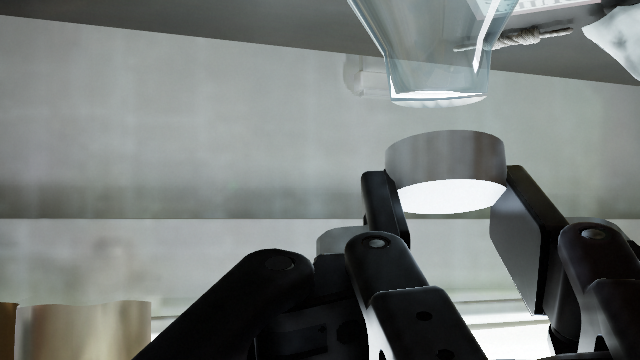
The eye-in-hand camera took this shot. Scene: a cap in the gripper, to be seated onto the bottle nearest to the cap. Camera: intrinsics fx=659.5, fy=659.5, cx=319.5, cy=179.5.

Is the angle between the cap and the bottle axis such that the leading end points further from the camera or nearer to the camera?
Further

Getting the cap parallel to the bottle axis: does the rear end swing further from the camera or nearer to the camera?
Further

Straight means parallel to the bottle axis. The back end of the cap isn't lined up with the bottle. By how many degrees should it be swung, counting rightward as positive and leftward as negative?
-1.9°

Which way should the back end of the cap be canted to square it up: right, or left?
It should be canted left.

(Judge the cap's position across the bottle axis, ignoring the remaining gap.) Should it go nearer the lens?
No

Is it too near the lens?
Yes
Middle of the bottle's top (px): [438, 97]
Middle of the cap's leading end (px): [443, 152]
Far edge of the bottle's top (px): [439, 108]
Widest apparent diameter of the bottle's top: 98 px
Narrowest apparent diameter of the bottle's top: 23 px
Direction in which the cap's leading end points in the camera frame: [-0.01, -0.95, 0.31]
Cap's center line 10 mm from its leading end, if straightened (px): [445, 191]
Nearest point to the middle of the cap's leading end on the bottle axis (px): [440, 155]
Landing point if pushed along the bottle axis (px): [441, 92]
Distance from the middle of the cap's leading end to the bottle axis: 0.5 cm
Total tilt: 11.5 deg
